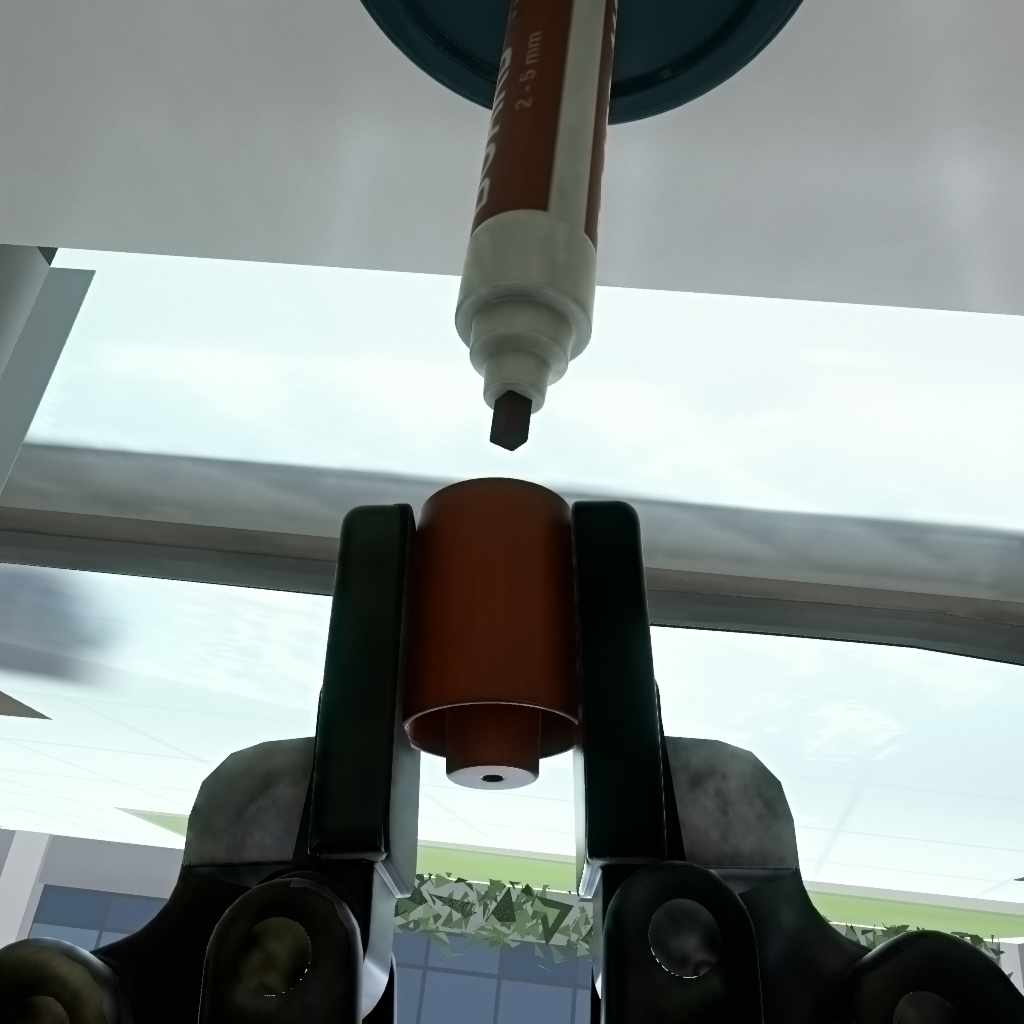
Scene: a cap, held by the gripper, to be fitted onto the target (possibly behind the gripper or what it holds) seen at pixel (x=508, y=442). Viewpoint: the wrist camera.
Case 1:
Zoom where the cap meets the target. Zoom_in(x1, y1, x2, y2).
zoom_in(220, 390, 680, 850)
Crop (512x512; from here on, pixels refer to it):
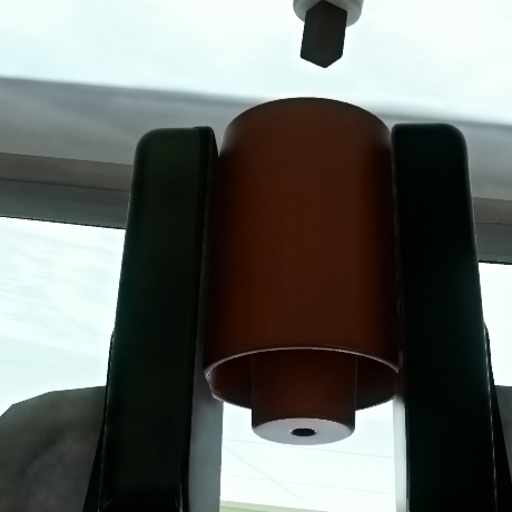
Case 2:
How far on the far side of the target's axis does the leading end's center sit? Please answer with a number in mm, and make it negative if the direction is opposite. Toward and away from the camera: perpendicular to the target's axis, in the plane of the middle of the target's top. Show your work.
Leading end at (307, 144), target at (320, 58)
Gap along the axis ≈ 9.8 mm
Pushed straight on, it lands at (318, 65)
Its miss has a component of 7.4 px away from the camera
Scale that way ≈ 4.79 px/mm
Offset = 7.4 / 4.79 = 1.5 mm
So: 1.5
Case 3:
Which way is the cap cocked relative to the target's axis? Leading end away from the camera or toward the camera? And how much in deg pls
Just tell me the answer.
5° away
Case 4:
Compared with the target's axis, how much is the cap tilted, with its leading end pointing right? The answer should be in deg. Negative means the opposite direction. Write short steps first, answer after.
Leading end at (307, 144)
30 mm back along its center line: (303, 430)
If it were straight, that would be at (270, 435)
The difference has a component of 32.0 px right
At about 11.07 px/mm, that's 32.0 / 11.07 = 2.9 mm
Its rear end leans asin(2.9 / 30) = 6° that way, so its leading end points left
So: -6
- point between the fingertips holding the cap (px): (306, 169)
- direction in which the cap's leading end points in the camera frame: [0.00, -0.84, 0.54]
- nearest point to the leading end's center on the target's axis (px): (310, 137)
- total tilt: 8°
